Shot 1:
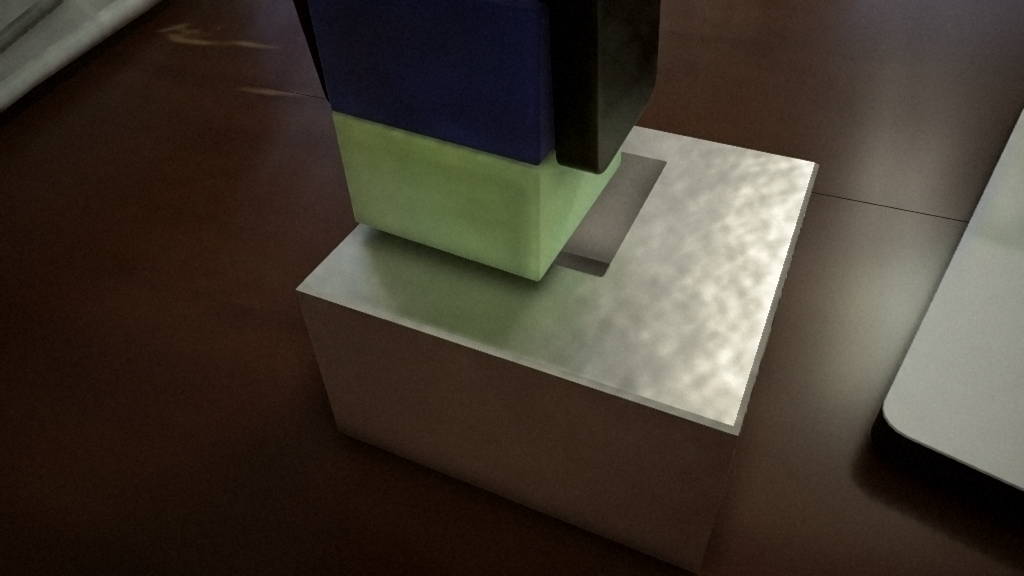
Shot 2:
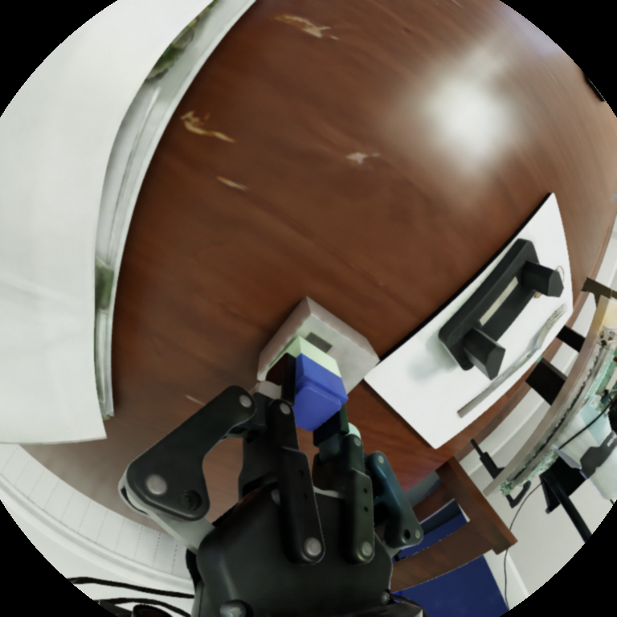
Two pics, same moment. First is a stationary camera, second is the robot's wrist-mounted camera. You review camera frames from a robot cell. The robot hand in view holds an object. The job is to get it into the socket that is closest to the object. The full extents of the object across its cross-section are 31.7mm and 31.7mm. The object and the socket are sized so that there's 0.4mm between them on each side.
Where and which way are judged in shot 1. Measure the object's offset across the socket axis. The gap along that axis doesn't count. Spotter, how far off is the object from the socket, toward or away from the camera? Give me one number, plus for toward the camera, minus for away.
+2.5 mm
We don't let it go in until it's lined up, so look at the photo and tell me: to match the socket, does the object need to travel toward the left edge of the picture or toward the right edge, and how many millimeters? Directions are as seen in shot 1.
Toward the right edge, 8.3 mm
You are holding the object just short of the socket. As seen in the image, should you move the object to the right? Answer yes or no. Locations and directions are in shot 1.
Yes
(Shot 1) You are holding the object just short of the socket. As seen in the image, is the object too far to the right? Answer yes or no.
No
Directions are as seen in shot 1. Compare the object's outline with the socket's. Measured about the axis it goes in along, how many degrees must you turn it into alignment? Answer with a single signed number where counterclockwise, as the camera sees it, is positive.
+2 degrees
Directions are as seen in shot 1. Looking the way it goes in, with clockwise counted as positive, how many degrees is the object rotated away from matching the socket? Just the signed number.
+2
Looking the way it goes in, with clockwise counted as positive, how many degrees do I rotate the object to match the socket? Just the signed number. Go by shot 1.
-2
